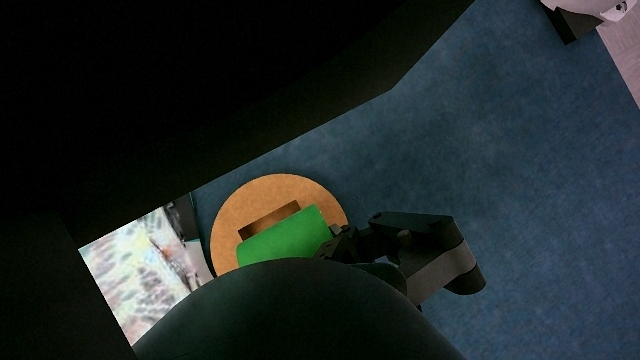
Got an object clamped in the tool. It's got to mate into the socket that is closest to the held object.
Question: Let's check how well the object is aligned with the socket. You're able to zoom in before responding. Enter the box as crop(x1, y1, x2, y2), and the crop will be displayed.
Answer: crop(120, 120, 360, 360)
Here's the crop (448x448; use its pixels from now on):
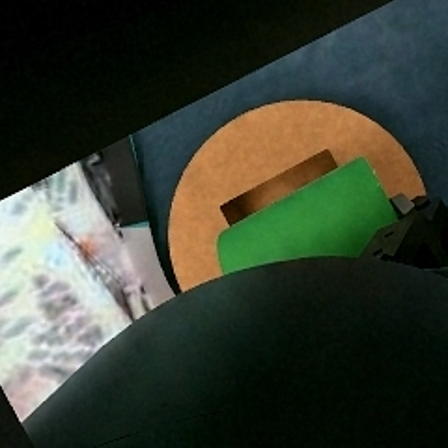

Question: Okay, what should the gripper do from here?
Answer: Tilt the object's back end 5° down in the image, pivoting on its leading end. Shift the object 17.1 mm left and 1.3 mm up in the image. Then guide it straight in.

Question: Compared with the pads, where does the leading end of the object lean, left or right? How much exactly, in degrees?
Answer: 0°

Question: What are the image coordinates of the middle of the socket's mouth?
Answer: (302, 230)

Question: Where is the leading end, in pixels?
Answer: (335, 238)

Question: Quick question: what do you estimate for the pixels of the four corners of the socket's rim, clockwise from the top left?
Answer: (218, 206), (328, 147), (384, 253), (276, 314)

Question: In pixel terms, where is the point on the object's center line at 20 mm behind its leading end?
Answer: (333, 245)

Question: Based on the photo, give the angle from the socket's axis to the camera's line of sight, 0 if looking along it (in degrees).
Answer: 14

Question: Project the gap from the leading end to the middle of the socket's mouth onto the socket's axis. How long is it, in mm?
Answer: Can't tell exactly from nearly end-on: about 3 to 29 mm. A look from the side would help.

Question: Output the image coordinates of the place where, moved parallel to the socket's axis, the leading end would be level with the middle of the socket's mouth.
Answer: (335, 232)

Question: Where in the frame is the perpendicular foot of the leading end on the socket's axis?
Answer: (300, 236)
